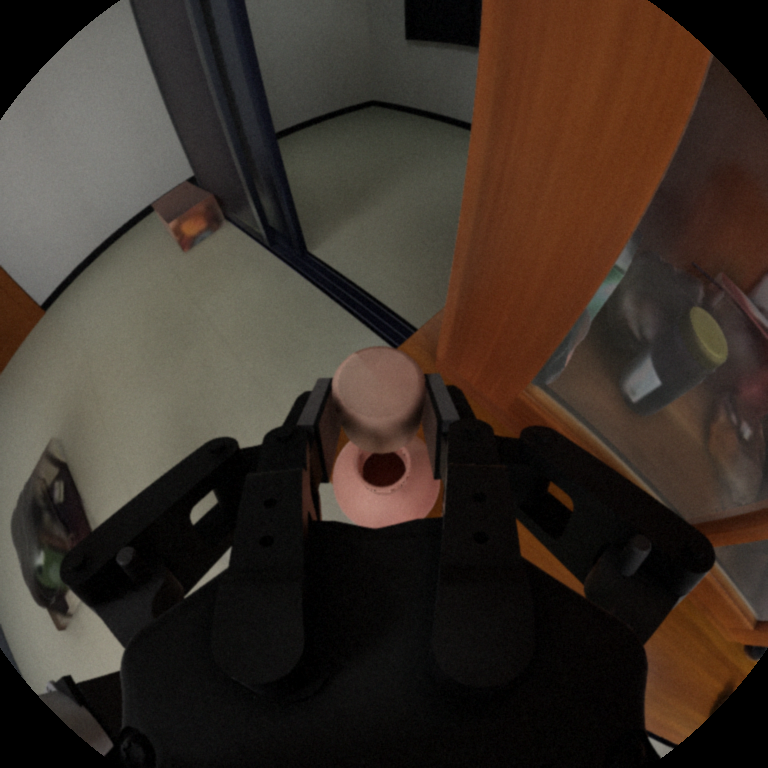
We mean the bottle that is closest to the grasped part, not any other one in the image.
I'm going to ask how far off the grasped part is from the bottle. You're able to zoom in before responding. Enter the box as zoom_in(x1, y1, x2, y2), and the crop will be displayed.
zoom_in(290, 360, 460, 530)
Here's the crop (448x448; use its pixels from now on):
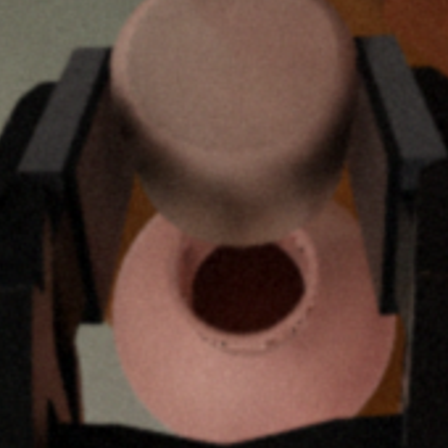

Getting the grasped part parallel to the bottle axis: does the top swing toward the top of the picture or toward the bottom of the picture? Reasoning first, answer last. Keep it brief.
Bottom at (240, 145)
20 mm back along its center line: (234, 84)
If it were straight, that would be at (232, 95)
The difference has a component of 11.7 px toward the top of the picture
At about 6.64 px/mm, that's 11.7 / 6.64 = 1.8 mm
Its top leans asin(1.8 / 20) = 5° that way, so its bottom points toward the bottom of the picture
Answer: down

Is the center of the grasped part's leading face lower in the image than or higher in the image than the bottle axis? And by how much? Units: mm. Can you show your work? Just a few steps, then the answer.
Bottom at (240, 145), bottle at (242, 269)
Gap along the axis ≈ 36.3 mm
Pushed straight on, it lands at (249, 208)
Its miss has a component of 60.6 px toward the top of the picture
Scale that way ≈ 4.9 px/mm
Offset = 60.6 / 4.9 = 12.4 mm
Answer: higher, 12.4 mm

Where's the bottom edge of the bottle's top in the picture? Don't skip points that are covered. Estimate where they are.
(242, 345)

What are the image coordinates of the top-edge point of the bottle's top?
(242, 195)

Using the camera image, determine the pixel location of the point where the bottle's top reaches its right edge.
(319, 267)

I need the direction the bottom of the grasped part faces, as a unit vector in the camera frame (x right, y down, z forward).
[0.03, 0.51, 0.86]

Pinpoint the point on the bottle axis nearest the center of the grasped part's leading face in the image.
(231, 221)
